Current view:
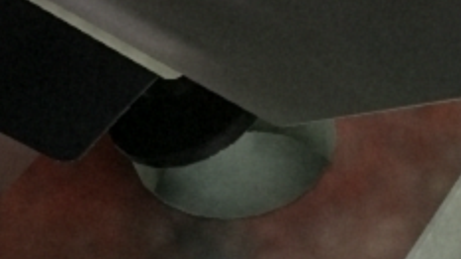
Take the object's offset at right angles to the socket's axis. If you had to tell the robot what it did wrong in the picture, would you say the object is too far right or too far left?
I'd say it's too far left.
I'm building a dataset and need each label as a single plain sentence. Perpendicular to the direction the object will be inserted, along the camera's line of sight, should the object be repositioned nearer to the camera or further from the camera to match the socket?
It should be repositioned nearer to the camera.
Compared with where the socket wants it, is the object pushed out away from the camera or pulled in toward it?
Pushed out
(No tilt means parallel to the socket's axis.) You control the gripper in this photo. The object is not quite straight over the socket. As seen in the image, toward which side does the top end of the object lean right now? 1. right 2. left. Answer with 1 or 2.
2
